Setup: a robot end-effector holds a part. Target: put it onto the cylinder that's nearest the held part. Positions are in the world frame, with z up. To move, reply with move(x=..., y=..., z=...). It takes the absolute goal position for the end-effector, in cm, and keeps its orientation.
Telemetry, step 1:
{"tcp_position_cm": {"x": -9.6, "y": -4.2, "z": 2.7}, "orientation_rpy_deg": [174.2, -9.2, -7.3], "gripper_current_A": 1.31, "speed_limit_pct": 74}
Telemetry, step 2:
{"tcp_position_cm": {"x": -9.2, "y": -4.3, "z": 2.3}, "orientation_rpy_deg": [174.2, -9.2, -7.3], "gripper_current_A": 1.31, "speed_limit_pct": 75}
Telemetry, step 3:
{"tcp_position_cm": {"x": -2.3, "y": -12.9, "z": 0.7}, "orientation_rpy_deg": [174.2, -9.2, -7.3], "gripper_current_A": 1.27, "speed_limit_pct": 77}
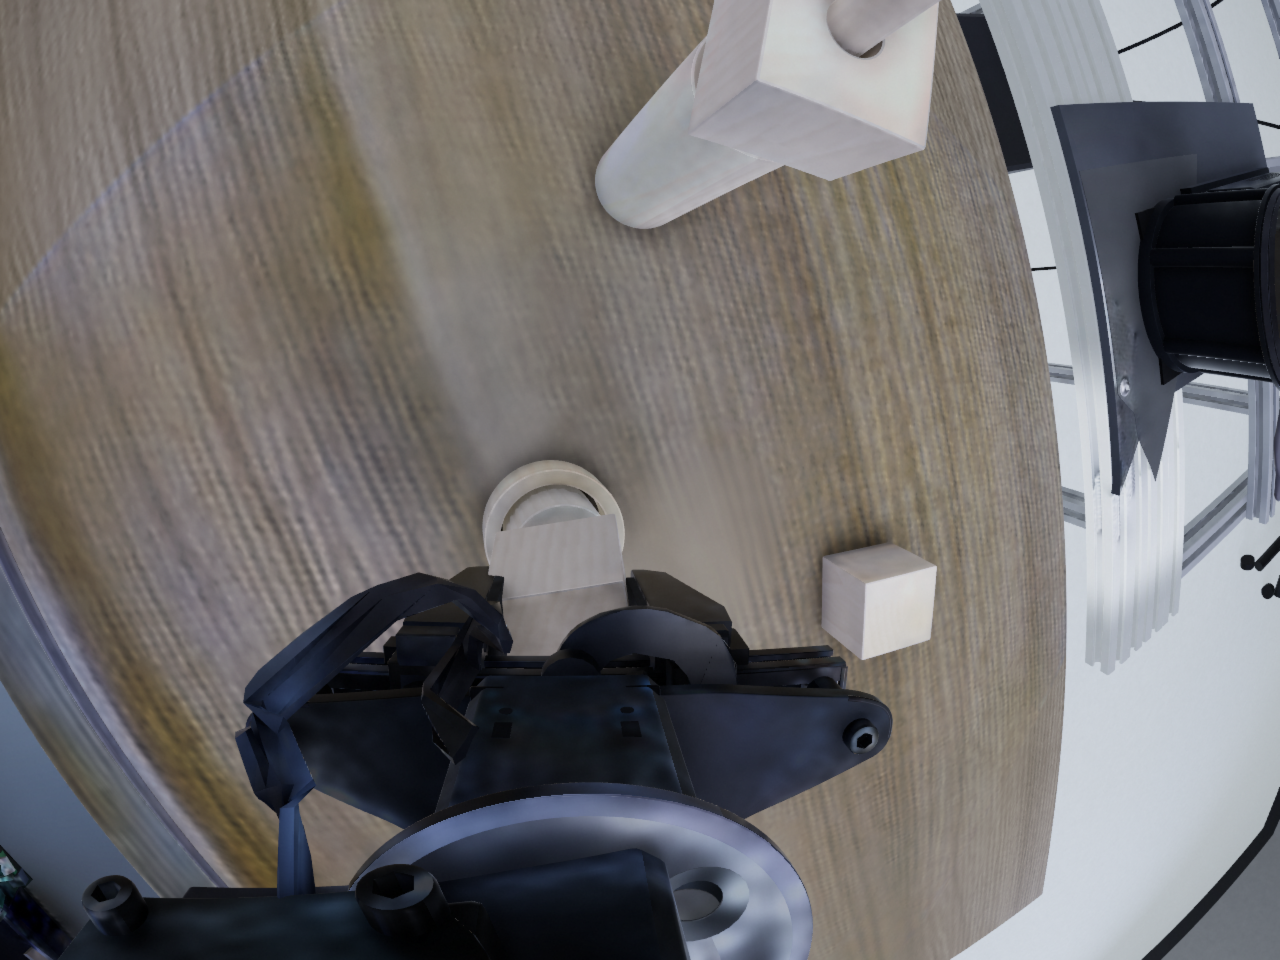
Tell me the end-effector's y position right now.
-12.9
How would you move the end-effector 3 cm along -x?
move(x=-5.3, y=-12.9, z=0.7)
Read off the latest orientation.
[174.2, -9.2, -7.3]
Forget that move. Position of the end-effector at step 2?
{"x": -9.2, "y": -4.3, "z": 2.3}
